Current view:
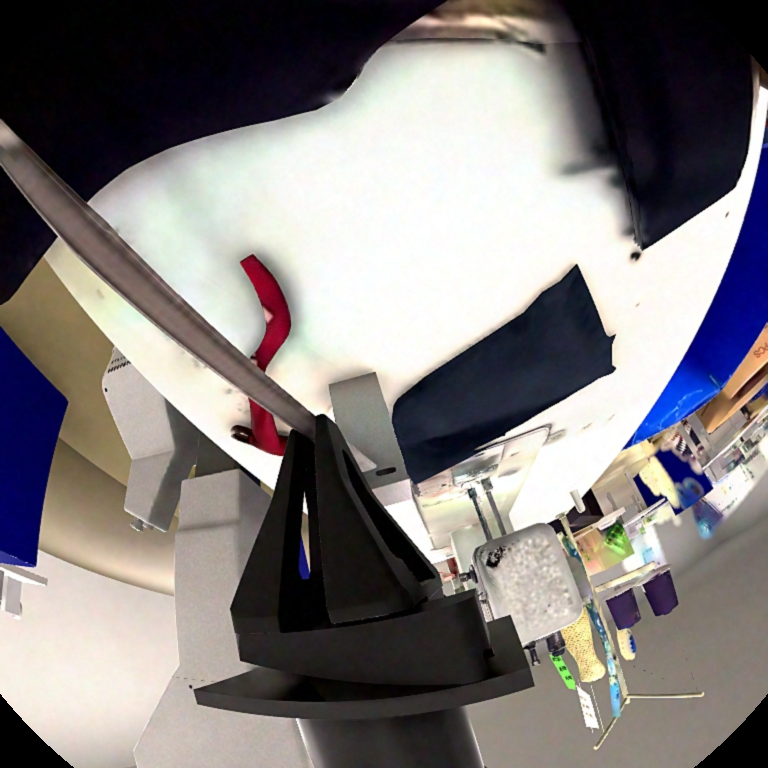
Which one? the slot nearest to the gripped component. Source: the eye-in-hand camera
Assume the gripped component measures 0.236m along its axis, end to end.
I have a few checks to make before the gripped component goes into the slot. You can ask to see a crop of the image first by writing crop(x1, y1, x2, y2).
crop(320, 410, 420, 510)
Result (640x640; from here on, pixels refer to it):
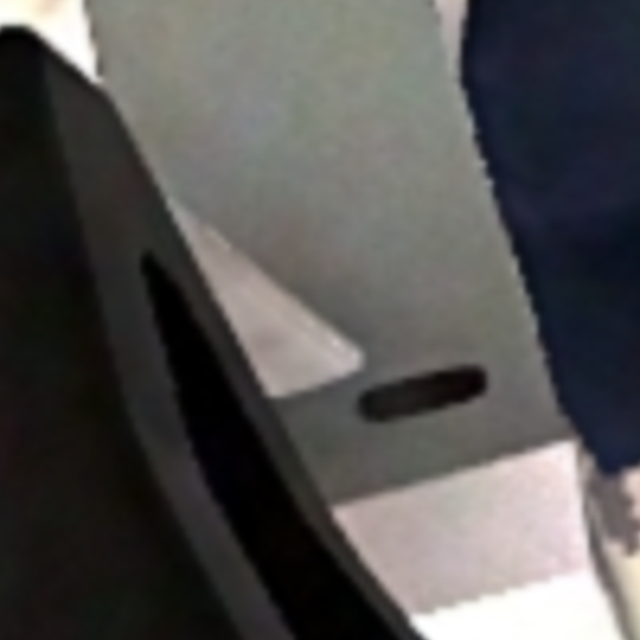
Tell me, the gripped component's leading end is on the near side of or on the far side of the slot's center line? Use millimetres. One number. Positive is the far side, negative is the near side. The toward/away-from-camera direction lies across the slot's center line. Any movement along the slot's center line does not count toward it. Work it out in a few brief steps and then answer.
Leading end at (311, 376), slot at (422, 393)
Gap along the axis ≈ 12.0 mm
Pushed straight in, it lands at (331, 428)
Its miss has a component of 4.3 px to the near side
Scale that way ≈ 9.26 px/mm
Offset = 4.3 / 9.26 = 0.5 mm
Answer: -0.5
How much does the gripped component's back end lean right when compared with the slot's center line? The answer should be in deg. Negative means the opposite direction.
-12
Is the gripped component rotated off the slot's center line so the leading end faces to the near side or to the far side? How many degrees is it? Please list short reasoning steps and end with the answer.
Leading end at (311, 376)
10 mm back along its center line: (275, 351)
If it were straight, that would be at (292, 329)
The difference has a component of 14.0 px to the near side
At about 10.0 px/mm, that's 14.0 / 10.0 = 1.4 mm
Its back end leans asin(1.4 / 10) = 8° that way, so its leading end points to the far side
Answer: far side, 8°
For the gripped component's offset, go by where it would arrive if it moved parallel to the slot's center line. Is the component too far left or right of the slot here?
left
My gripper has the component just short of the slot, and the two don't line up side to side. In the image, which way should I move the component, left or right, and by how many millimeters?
Right, 9.3 mm
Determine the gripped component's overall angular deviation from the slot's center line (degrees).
15°
